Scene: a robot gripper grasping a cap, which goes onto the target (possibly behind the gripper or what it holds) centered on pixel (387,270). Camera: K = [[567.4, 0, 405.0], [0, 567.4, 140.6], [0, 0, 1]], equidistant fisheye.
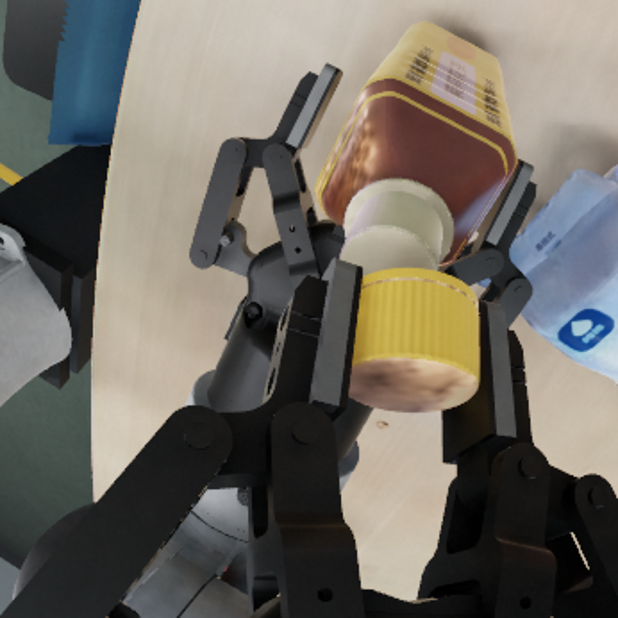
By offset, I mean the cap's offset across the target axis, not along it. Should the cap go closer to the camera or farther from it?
Closer

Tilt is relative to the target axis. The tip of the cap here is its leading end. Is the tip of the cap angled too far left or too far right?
Too far left

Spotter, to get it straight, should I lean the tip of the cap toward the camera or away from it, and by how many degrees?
Away from the camera, 20.9°

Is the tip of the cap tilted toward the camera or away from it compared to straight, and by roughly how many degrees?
Toward the camera, 20.9°

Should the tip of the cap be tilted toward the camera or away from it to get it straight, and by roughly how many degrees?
Away from the camera, 20.9°

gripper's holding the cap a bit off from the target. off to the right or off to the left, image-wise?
to the right

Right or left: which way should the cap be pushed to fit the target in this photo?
It should be pushed to the left.

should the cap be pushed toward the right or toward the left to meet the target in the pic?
toward the left
